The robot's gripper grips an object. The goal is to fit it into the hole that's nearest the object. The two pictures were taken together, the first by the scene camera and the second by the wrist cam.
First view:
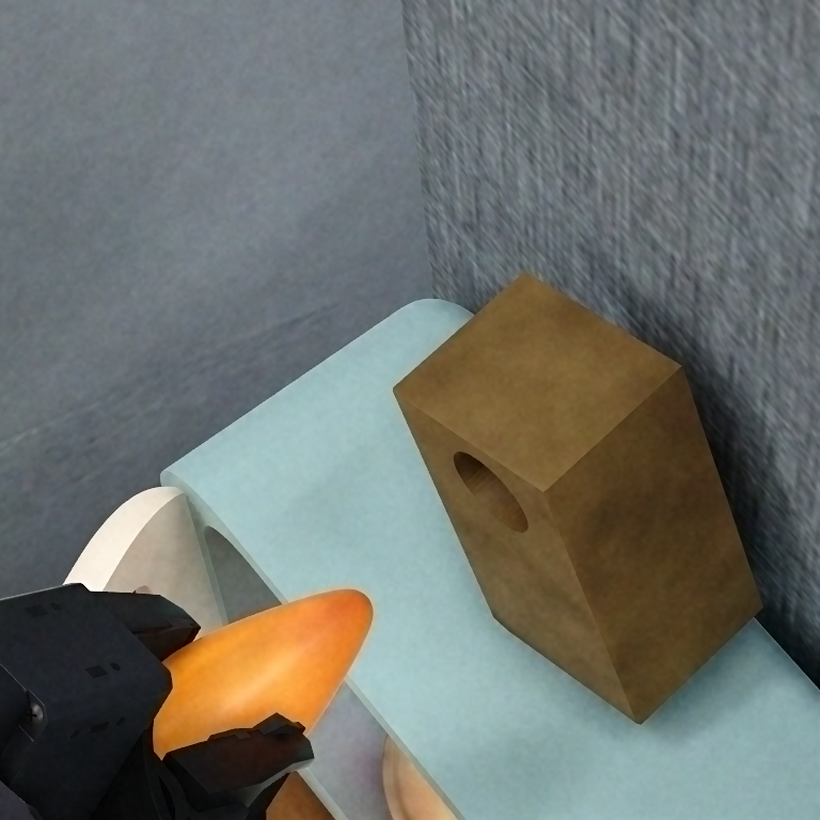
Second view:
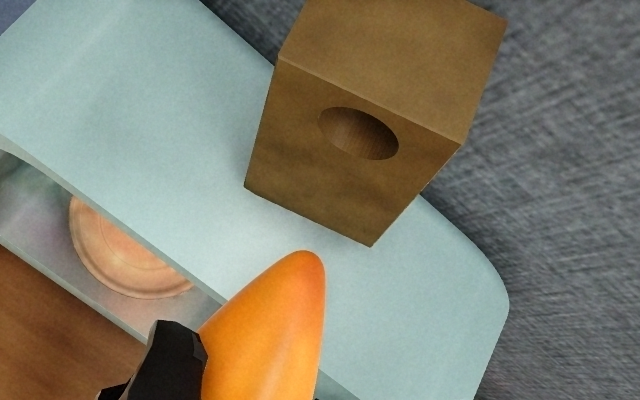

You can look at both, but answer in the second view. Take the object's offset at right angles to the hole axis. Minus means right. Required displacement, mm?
1.6 mm
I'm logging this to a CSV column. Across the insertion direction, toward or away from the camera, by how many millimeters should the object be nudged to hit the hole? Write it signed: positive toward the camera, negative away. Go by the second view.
-3.0
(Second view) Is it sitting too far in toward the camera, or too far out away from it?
Too far in toward the camera
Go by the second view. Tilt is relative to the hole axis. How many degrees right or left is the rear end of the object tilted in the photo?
4° left.
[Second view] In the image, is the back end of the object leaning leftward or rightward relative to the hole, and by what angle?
Leftward, 4°
